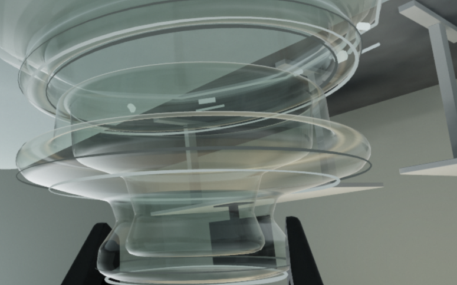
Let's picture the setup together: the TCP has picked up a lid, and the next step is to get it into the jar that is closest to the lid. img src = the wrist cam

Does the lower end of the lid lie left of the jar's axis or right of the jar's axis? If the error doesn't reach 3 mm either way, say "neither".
neither
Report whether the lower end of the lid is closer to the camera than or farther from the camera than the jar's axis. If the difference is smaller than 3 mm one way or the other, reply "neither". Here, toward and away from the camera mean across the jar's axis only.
neither
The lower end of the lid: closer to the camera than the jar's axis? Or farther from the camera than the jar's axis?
Farther
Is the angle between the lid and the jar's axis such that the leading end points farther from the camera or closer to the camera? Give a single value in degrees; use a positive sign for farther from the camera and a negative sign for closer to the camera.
-0.7
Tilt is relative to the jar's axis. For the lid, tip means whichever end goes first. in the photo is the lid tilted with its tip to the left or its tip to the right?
right
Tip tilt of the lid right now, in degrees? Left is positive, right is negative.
-3.9°
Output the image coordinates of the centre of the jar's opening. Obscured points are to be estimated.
(190, 93)
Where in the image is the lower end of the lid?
(190, 108)
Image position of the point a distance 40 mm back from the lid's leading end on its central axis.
(195, 244)
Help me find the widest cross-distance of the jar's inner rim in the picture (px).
292 px
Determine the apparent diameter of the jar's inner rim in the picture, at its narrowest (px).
96 px
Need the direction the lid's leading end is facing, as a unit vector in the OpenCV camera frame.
[-0.03, -0.99, 0.14]
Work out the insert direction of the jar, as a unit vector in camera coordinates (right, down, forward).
[-0.10, -0.98, 0.15]
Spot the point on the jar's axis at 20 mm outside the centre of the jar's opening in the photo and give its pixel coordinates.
(197, 160)
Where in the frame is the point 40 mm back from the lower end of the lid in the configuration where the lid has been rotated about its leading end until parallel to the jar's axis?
(204, 243)
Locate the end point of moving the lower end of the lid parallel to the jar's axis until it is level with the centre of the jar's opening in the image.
(189, 95)
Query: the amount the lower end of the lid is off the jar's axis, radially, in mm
1.9 mm
